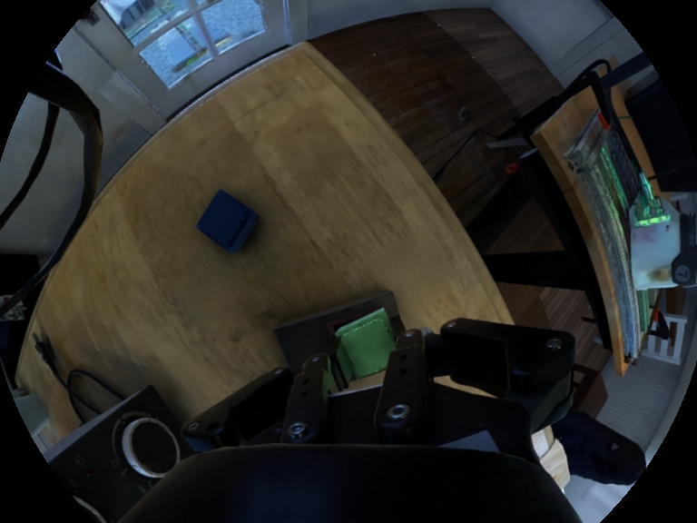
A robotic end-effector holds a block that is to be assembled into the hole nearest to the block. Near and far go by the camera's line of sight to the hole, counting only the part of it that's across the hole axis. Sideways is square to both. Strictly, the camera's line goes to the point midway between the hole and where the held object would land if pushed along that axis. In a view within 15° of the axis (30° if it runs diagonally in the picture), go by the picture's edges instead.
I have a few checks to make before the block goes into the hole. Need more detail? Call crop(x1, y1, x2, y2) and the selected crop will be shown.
crop(310, 250, 460, 400)
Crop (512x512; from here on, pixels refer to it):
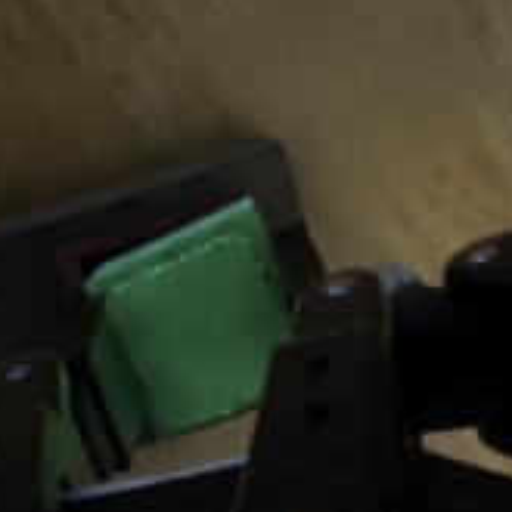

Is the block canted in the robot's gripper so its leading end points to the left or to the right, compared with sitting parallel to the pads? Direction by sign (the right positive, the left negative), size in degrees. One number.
0

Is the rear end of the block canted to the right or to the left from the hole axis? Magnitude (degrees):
Left, 10 degrees

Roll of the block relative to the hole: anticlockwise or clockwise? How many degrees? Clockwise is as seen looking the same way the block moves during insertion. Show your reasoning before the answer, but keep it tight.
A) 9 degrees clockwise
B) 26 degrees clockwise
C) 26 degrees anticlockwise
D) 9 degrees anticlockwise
Across its leading end, its midline runs from (136, 336) to (286, 268)
Matched to the hole, that would run from (131, 324) to (290, 280)
So it's rolled about 9° anticlockwise
So: D

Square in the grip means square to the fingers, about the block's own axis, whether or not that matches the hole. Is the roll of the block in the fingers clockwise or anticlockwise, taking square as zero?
Anticlockwise

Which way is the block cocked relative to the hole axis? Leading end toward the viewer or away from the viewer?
Away

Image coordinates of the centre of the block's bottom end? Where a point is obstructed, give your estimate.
(210, 303)

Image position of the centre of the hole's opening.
(175, 309)

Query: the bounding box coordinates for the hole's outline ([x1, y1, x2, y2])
[71, 209, 272, 403]

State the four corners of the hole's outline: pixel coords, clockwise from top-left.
(71, 260), (230, 209), (272, 353), (120, 403)

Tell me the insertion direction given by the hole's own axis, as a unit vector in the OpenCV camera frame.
[-0.10, 0.00, 0.99]

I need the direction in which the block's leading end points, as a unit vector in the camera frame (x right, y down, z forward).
[0.14, 0.09, 0.99]

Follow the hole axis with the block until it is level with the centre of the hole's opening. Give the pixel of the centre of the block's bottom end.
(204, 295)

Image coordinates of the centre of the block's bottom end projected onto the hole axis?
(179, 318)

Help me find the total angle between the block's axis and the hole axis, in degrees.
15 degrees

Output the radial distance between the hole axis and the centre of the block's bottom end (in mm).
6.5 mm
